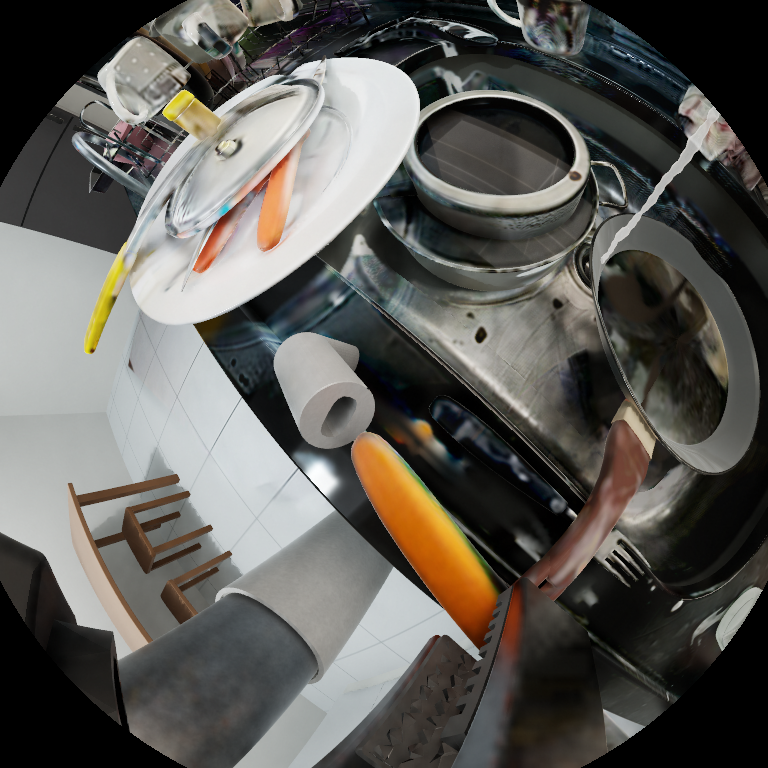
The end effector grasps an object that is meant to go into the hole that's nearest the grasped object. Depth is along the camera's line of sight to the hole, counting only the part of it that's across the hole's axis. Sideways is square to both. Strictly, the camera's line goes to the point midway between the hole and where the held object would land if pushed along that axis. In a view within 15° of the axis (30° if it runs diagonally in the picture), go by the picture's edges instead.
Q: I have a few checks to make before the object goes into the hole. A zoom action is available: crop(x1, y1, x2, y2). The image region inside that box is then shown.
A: crop(280, 360, 490, 570)
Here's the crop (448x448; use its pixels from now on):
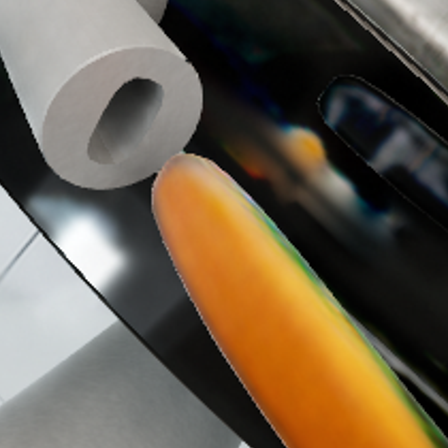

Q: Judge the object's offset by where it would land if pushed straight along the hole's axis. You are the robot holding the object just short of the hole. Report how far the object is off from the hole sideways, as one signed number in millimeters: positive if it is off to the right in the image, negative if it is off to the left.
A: +1.9 mm

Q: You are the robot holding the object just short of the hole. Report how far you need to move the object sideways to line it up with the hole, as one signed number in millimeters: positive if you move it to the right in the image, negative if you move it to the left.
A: -1.9 mm

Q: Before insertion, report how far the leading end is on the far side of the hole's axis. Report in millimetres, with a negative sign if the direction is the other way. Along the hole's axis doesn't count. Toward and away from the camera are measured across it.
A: 5.6

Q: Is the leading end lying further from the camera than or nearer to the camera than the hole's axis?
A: Further

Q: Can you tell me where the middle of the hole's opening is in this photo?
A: [125, 123]

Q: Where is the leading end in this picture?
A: [172, 173]

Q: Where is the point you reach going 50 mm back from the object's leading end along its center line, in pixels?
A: [351, 423]

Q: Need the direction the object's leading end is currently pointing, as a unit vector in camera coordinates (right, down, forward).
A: [-0.47, -0.49, 0.74]

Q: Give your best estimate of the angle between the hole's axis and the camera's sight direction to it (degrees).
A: 43.0°

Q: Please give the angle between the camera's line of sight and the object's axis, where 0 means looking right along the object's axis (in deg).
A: 48.4°

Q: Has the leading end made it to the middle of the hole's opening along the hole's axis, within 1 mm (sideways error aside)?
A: No

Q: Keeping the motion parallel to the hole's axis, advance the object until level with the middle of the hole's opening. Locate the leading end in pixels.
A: [147, 136]
